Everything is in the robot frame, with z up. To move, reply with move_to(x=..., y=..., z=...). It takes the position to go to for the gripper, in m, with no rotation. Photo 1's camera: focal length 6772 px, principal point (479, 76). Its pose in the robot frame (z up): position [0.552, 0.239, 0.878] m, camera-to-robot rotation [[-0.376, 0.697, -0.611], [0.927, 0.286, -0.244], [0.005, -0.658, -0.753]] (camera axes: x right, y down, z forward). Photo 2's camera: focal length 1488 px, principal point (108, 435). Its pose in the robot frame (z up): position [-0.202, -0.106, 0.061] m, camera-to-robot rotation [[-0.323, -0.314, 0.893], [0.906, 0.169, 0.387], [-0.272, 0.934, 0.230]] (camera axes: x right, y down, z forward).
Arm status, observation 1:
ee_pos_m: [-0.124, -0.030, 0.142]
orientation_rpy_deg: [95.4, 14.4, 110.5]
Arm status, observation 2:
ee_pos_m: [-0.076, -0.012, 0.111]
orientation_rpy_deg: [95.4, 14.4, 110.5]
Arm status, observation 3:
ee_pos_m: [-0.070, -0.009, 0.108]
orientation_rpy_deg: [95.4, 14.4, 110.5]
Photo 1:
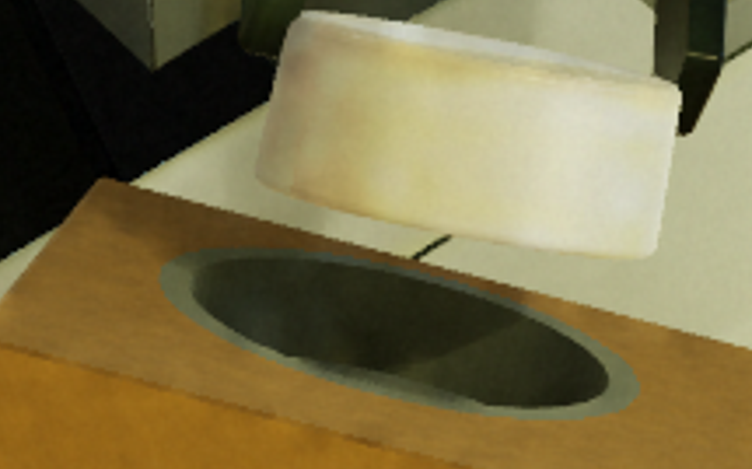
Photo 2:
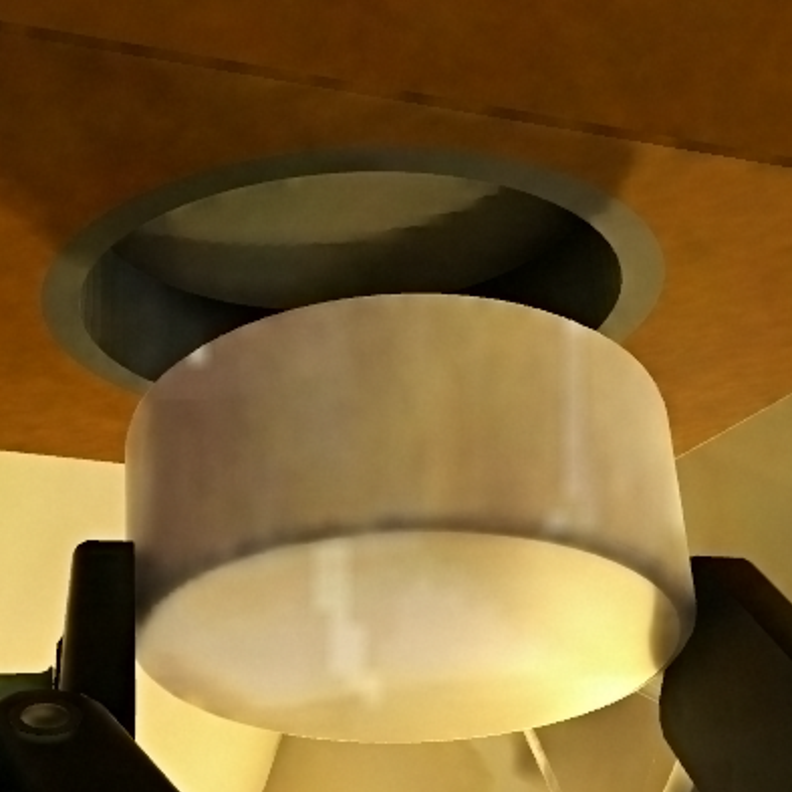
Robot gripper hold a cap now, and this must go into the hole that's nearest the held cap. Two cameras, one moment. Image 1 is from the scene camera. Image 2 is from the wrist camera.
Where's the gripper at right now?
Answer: [-0.070, -0.009, 0.108]
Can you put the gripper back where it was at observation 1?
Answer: move_to(x=-0.124, y=-0.030, z=0.142)
